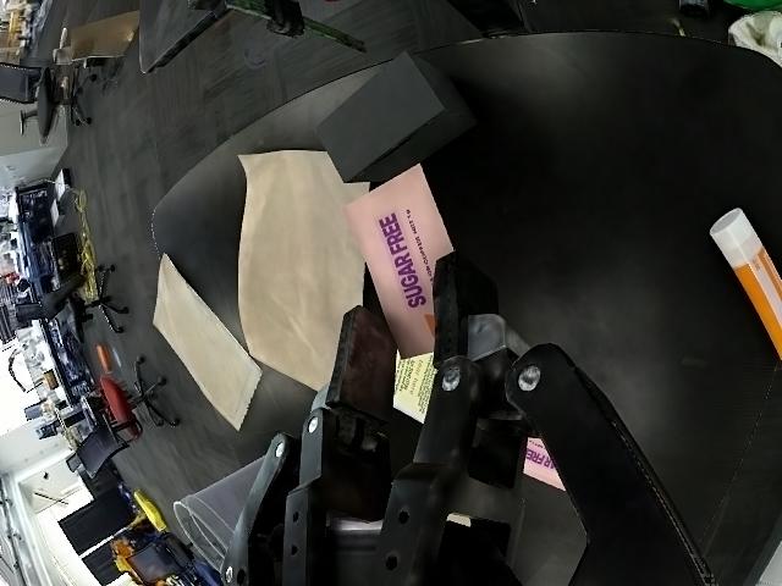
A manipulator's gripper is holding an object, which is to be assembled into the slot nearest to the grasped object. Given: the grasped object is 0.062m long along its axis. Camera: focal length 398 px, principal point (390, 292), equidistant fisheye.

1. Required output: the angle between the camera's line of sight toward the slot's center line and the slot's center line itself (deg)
72
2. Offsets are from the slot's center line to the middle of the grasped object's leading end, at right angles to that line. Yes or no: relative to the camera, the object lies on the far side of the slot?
No
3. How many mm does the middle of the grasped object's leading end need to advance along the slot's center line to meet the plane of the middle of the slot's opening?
17.1 mm
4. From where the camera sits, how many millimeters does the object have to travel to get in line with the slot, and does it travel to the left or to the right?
12.3 mm, to the right
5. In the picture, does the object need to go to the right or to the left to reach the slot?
It needs to go to the right.
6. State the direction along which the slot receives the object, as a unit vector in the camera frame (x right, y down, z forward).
[-0.47, -0.88, 0.00]
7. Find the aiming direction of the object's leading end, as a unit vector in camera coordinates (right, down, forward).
[-0.35, -0.94, 0.02]
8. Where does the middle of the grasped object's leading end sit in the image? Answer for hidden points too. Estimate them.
(379, 185)
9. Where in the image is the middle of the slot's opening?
(395, 149)
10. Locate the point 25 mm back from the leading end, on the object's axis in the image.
(404, 252)
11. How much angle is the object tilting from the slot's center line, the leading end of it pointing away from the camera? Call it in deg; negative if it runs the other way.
2
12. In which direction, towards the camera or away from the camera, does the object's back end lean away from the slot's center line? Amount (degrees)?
2° towards
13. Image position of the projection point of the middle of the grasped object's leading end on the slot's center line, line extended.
(415, 183)
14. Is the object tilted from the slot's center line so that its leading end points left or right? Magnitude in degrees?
7° right
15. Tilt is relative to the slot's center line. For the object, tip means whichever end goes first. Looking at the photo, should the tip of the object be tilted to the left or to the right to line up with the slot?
To the left.
